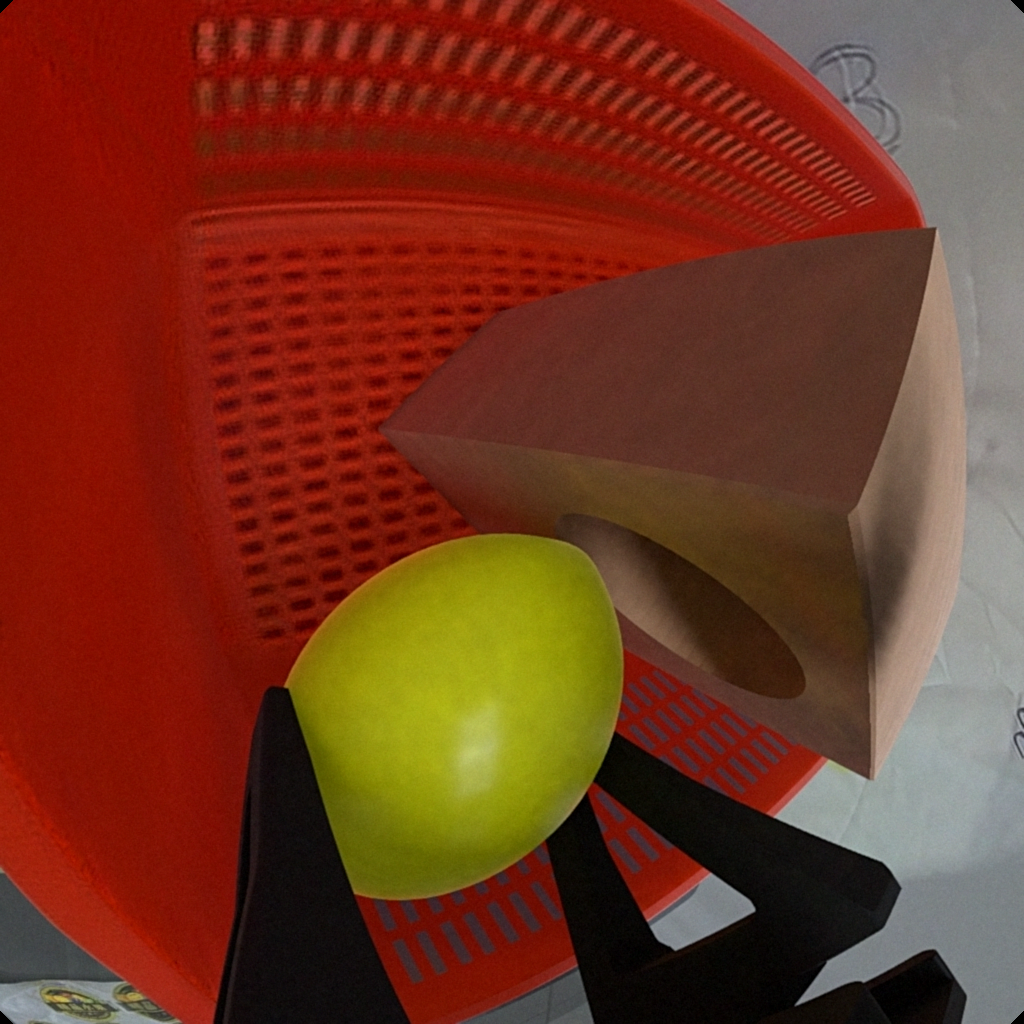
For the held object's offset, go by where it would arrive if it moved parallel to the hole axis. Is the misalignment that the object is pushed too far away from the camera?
No

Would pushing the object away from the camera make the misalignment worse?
No

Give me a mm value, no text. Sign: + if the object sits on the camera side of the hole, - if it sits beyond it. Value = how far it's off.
6

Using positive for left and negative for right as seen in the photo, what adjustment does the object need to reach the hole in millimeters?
-21 mm
